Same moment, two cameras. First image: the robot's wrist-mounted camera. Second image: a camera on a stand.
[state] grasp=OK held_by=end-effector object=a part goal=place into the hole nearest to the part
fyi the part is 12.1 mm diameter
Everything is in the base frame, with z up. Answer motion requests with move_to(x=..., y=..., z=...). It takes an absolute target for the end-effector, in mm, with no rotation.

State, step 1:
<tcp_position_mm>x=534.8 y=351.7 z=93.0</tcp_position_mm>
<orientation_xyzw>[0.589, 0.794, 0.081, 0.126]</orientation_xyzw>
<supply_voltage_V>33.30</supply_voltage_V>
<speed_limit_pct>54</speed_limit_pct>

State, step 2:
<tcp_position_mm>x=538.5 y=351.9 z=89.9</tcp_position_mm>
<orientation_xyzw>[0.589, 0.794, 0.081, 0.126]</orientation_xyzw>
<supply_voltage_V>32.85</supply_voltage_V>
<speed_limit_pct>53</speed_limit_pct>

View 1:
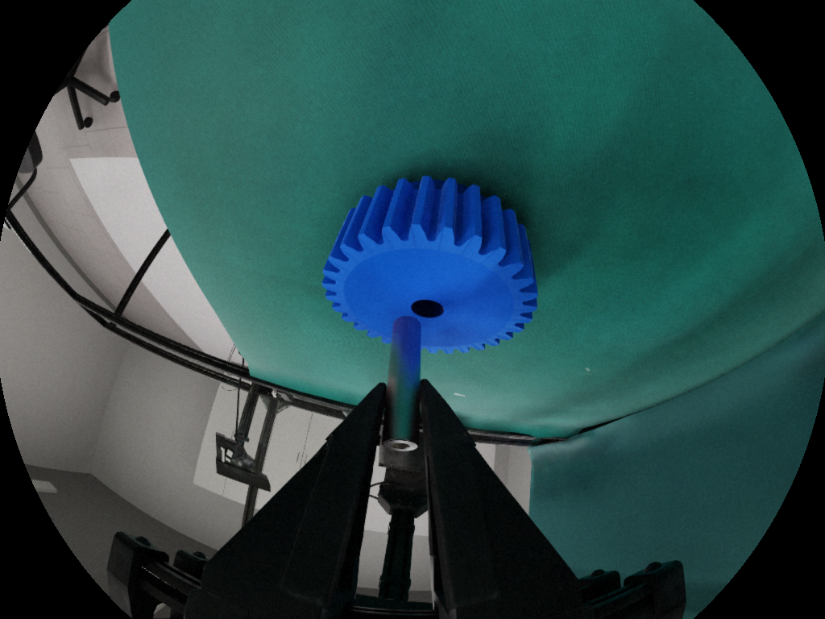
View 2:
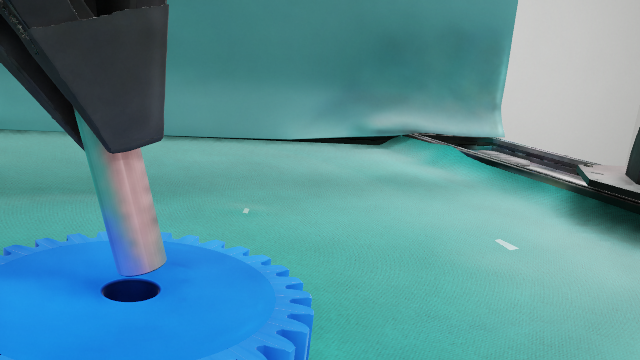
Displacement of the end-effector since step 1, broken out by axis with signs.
x=3.7 y=0.2 z=-3.1

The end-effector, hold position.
move_to(x=538.5, y=351.9, z=89.9)

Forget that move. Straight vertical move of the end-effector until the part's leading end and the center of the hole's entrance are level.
move_to(x=538.5, y=351.9, z=80.2)
